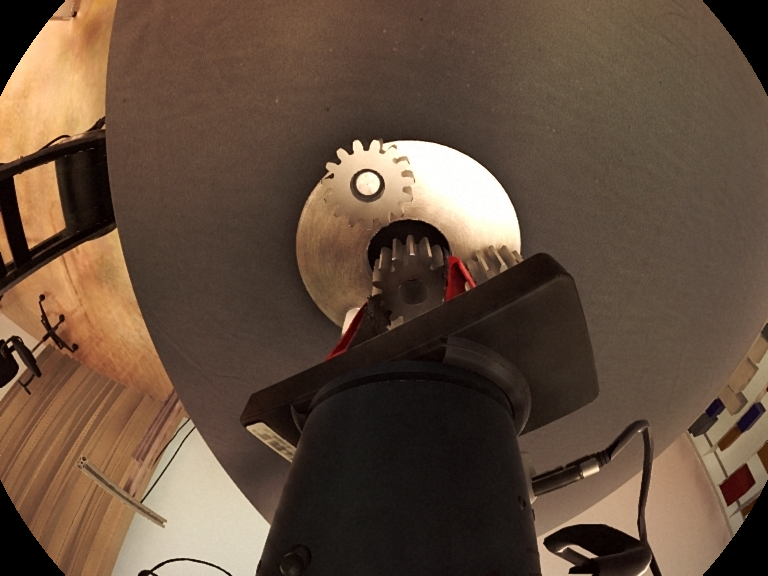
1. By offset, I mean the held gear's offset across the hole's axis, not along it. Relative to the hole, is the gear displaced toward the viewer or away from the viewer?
Away from the viewer
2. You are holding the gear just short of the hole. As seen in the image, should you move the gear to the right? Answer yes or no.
No
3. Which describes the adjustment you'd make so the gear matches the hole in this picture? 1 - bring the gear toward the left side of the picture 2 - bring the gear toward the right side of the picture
1
